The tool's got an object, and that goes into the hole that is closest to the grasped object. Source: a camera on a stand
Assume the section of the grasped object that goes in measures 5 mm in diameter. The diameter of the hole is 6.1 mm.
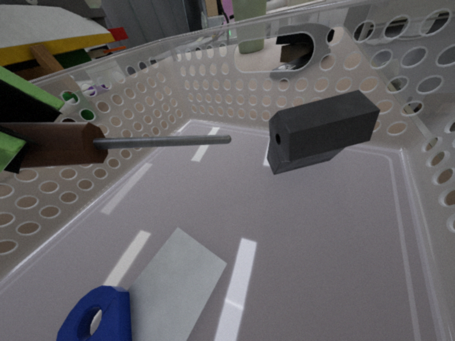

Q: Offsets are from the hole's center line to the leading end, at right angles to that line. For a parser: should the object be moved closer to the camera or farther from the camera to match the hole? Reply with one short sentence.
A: It should be moved closer to the camera.
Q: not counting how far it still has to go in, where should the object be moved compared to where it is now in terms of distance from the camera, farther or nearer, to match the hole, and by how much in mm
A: nearer, 3.5 mm
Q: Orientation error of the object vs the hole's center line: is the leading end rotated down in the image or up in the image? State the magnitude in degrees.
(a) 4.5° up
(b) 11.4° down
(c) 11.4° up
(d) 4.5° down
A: b
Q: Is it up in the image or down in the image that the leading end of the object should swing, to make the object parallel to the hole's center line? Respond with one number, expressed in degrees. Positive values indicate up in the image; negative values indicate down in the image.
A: 11.4
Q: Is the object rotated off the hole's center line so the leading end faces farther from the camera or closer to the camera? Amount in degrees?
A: 12.6° farther
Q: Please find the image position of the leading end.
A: (231, 139)
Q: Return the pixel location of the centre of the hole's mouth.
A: (278, 139)
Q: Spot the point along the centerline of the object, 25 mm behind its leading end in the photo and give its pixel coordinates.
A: (183, 140)
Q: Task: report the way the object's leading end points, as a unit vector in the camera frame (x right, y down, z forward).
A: [0.97, -0.09, 0.23]
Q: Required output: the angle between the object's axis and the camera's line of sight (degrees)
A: 74.2
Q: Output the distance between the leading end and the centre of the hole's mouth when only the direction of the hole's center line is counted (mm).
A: 23.7
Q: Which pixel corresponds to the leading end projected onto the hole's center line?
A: (234, 150)
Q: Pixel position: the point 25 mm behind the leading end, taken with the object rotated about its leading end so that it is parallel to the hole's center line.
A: (187, 150)
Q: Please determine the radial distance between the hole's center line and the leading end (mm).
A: 7.2
